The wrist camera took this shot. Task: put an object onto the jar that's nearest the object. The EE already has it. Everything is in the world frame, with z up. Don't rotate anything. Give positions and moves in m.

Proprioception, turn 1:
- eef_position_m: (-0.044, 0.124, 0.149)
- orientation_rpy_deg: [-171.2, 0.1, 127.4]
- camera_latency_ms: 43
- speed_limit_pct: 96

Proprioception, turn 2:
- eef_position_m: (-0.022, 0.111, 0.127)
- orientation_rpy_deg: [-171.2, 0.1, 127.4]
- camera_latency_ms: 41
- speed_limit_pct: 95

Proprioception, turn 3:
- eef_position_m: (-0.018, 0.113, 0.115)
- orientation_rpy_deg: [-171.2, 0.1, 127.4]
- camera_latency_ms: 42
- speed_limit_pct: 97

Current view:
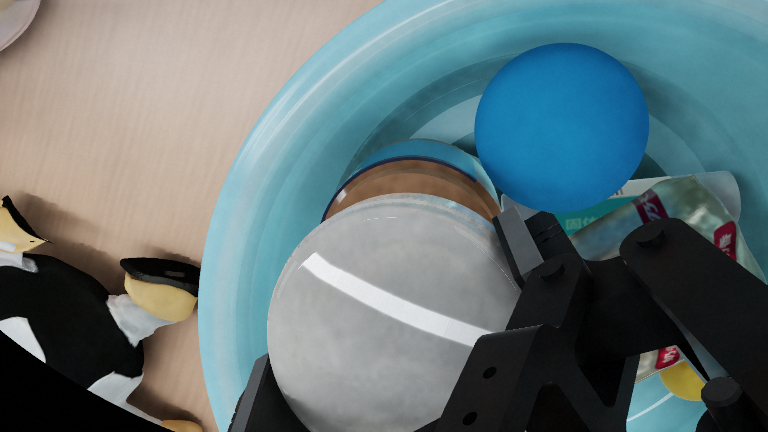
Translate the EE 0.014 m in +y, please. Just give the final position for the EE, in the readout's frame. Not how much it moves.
(-0.018, 0.127, 0.115)
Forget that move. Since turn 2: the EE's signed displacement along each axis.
(0.004, 0.002, -0.012)
